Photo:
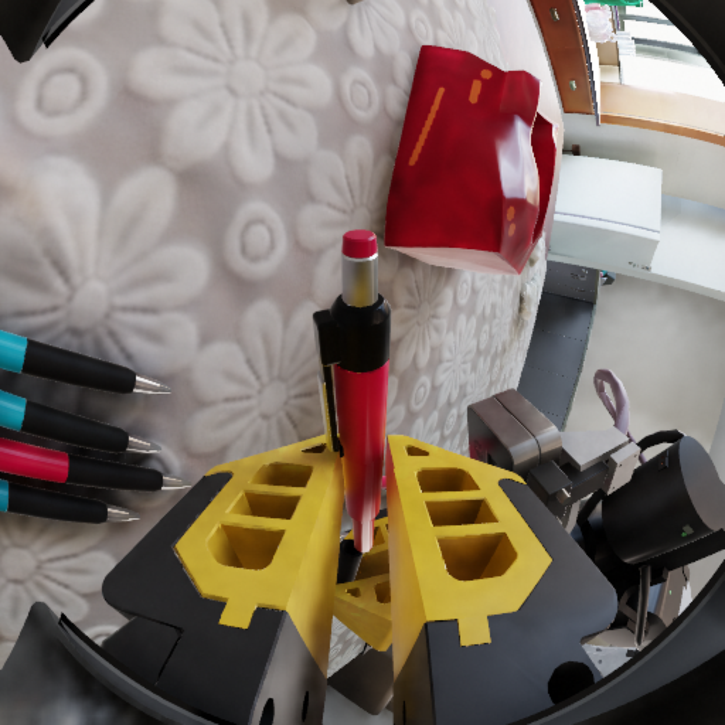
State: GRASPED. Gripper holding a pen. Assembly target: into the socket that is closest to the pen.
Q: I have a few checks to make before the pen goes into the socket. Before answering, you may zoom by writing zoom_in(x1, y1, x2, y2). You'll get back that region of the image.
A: zoom_in(280, 460, 430, 610)
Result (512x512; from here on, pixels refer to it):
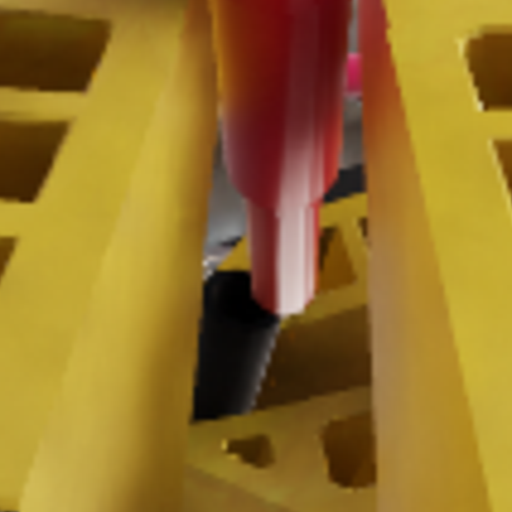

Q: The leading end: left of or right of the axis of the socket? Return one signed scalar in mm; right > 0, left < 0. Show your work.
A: Leading end at [284, 285], socket at [243, 298]
Gap along the axis ≈ 6.7 mm
Pushed straight in, it lands at [273, 318]
Its miss has a component of 34.9 px right
Scale that way ≈ 8.23 px/mm
Offset = 34.9 / 8.23 = 4.2 mm
=> 4.2

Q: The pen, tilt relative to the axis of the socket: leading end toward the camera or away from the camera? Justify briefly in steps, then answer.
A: If it were straight, the pen would be seen about 41° from end-on
It's seen about 20° from end-on
Its rear end leans 41 - 20 = 21° toward the camera, so its leading end points away from the camera
=> away

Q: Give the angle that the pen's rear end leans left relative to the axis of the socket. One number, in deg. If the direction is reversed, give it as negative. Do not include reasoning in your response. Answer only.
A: 6
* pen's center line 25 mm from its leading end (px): [282, 202]
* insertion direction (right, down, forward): [-0.18, 0.91, 0.37]
